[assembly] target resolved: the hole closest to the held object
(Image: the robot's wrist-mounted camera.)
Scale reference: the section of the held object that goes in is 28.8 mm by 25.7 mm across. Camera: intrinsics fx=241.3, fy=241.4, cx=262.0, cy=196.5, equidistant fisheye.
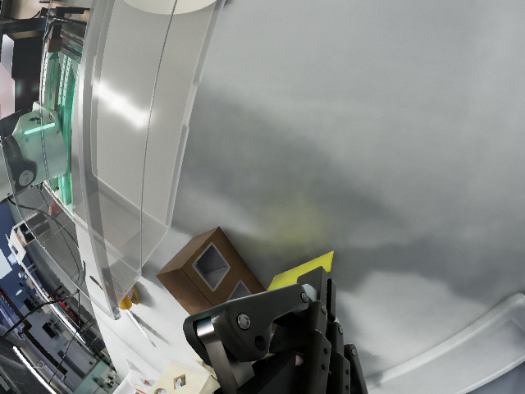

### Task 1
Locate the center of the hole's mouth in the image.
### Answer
(241,302)
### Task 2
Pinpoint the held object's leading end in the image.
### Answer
(277,295)
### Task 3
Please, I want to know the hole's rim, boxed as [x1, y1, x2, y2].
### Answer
[226, 281, 255, 323]
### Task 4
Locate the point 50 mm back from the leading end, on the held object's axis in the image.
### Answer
(328,277)
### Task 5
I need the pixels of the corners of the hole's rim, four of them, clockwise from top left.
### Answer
(240,281), (255,300), (243,323), (226,304)
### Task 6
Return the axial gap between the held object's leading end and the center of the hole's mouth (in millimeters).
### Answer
33.4 mm
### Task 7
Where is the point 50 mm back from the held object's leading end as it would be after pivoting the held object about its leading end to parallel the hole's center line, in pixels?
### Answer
(330,284)
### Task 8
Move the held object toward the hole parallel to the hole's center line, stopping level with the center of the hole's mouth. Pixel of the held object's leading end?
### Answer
(248,300)
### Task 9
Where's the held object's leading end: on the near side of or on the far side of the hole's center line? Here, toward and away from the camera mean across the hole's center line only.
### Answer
Far side
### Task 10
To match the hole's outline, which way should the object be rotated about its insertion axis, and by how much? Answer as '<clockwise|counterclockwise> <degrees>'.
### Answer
counterclockwise 6
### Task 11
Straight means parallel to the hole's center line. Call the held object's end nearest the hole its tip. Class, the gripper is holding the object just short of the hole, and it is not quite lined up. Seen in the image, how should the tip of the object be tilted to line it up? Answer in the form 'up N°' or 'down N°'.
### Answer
up 6°
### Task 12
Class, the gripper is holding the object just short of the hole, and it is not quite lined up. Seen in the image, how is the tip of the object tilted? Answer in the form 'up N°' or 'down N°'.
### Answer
down 6°
